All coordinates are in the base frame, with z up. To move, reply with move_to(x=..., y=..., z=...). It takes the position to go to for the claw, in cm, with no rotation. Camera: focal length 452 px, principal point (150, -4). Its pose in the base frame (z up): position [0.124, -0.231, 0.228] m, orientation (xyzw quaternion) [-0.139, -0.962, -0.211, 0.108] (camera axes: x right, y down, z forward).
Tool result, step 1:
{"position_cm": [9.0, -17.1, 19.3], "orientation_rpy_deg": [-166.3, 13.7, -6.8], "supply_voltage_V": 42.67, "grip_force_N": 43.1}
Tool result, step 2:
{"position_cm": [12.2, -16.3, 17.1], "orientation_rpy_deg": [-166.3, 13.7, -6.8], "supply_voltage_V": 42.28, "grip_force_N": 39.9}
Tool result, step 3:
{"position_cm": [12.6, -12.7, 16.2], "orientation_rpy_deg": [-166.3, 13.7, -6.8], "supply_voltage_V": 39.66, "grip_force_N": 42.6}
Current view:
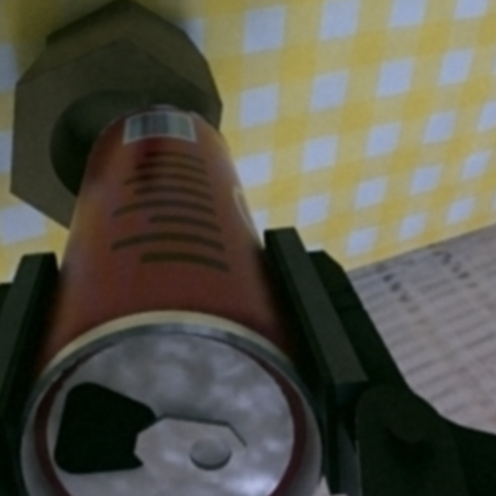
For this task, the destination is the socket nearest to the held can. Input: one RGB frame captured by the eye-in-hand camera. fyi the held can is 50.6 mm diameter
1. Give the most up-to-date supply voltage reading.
39.66 V

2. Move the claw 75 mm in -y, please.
move_to(x=12.6, y=-20.2, z=16.2)

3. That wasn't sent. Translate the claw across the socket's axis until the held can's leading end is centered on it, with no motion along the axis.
move_to(x=14.5, y=-12.4, z=15.8)
